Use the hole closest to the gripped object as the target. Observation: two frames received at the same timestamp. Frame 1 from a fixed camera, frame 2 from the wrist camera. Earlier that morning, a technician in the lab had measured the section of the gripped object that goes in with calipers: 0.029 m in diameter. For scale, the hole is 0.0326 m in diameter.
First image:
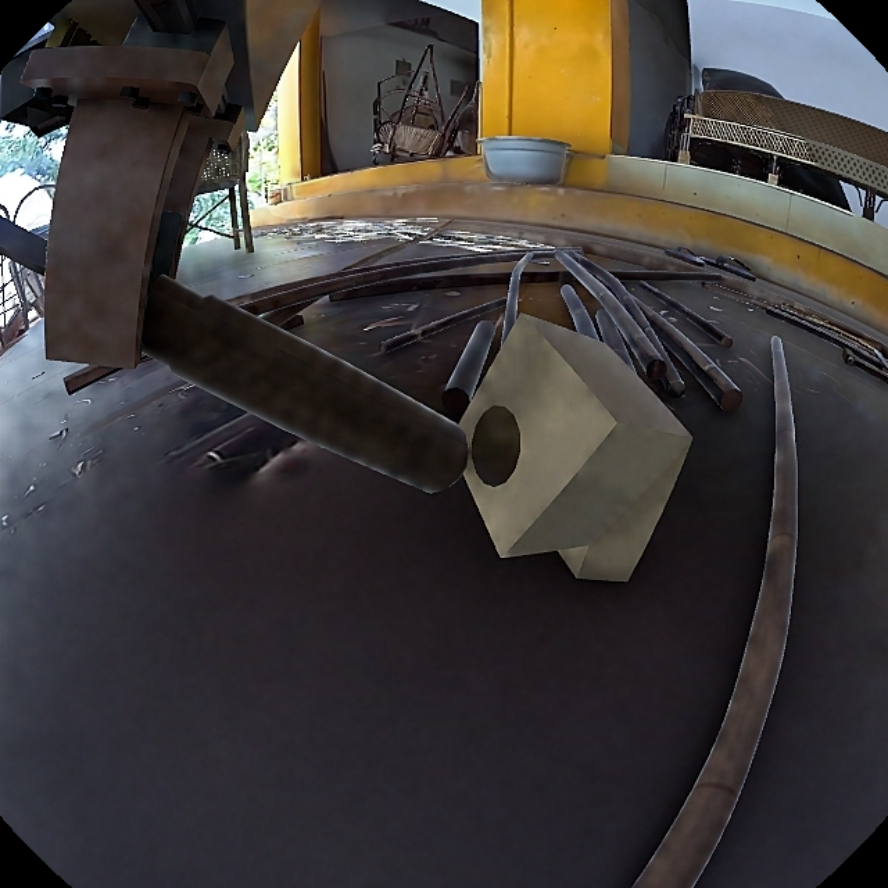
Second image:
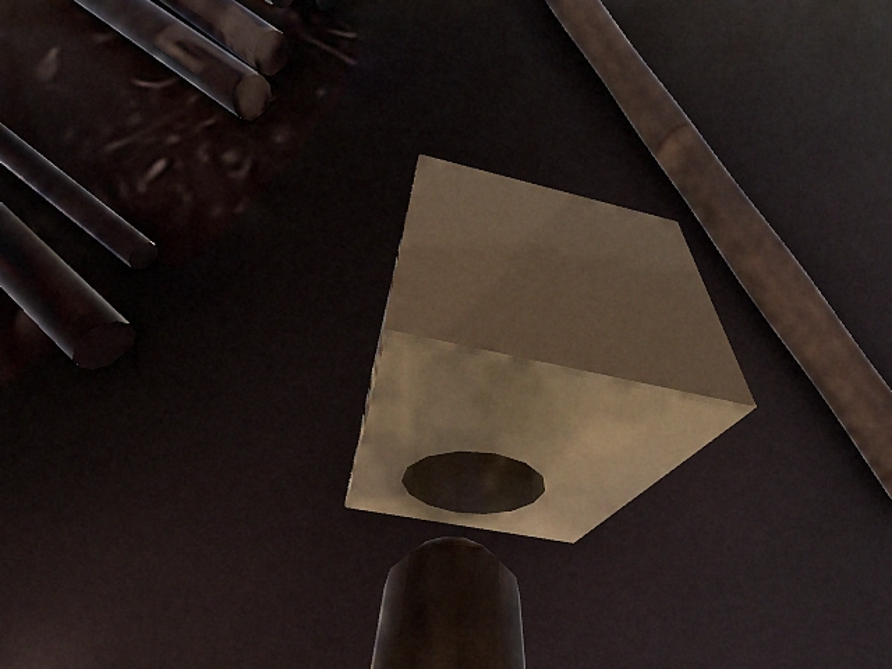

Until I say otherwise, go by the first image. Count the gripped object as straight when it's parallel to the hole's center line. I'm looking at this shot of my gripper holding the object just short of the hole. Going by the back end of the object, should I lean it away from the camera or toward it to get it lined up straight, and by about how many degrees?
Away from the camera, 11°
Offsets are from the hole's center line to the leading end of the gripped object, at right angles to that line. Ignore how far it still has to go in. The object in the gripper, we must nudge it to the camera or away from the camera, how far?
To the camera, 8.7 mm.
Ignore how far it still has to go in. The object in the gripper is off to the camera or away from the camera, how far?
Away from the camera, 8.7 mm.
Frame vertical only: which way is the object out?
Toward the bottom
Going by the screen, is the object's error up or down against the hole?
The error is down on the screen.
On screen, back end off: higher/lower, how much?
Higher, 18°
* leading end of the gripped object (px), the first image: (450, 462)
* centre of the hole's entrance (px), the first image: (494, 445)
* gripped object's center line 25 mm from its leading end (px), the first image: (401, 438)
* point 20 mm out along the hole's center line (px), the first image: (450, 442)
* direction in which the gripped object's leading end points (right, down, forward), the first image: [0.70, 0.36, 0.62]
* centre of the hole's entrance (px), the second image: (472, 486)
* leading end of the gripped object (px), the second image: (452, 567)
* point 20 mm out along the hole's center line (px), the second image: (470, 581)
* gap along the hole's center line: 14.4 mm
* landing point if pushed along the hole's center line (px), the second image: (456, 504)
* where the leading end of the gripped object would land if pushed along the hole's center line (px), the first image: (480, 464)
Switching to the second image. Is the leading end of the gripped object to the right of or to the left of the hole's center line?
left
